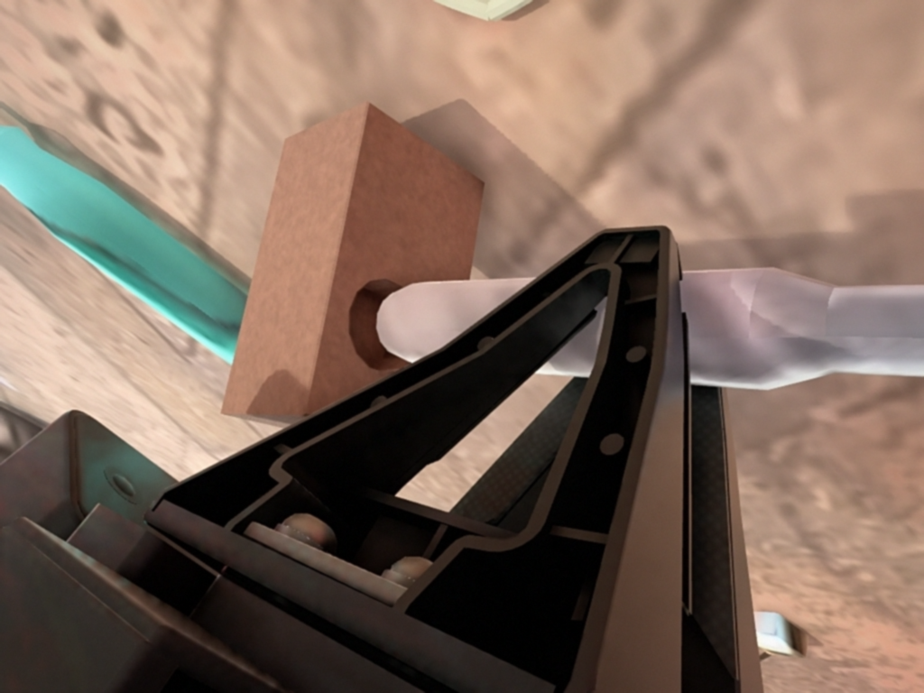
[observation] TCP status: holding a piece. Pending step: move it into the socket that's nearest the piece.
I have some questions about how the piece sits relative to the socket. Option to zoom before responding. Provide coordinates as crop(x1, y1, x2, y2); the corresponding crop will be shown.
crop(300, 210, 480, 390)
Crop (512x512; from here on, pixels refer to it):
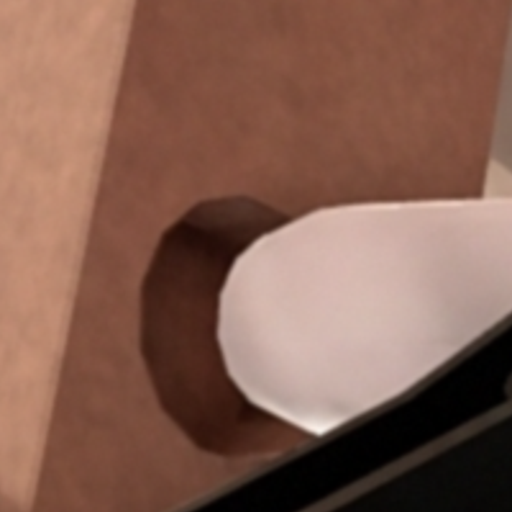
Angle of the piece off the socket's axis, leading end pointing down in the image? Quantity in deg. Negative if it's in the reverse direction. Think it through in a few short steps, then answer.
Leading end at (285, 322)
10 mm back along its center line: (376, 324)
If it were straight, that would be at (375, 312)
The difference has a component of 11.9 px down in the image
At about 13.42 px/mm, that's 11.9 / 13.42 = 0.9 mm
Its rear end leans asin(0.9 / 10) = 5° that way, so its leading end points up in the image
Answer: -5
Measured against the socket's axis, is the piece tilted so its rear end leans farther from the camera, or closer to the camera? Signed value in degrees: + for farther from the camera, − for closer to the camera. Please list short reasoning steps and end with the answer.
If it were straight, the piece would be seen about 43° from end-on
It's seen about 43° from end-on
Its rear end leans 43 - 43 = 0°
Answer: 0
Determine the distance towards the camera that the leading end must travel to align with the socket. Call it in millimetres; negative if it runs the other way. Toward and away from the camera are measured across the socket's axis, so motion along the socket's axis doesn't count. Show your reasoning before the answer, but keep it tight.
Leading end at (285, 322), socket at (244, 328)
Gap along the axis ≈ 5.4 mm
Pushed straight in, it lands at (239, 328)
Its miss has a component of 4.7 px closer to the camera
Scale that way ≈ 9.38 px/mm
Offset = 4.7 / 9.38 = 0.5 mm
Answer: -0.5
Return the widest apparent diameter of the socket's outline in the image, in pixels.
268
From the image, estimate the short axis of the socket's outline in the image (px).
197
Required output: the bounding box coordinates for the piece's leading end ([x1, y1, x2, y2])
[214, 229, 350, 415]
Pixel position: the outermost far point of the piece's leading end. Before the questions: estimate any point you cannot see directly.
(351, 314)
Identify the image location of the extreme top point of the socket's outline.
(227, 194)
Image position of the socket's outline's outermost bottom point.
(260, 461)
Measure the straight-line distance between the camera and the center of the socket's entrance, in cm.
15.8 cm
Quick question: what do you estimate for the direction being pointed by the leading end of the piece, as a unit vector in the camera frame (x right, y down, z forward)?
[-0.75, -0.03, 0.66]
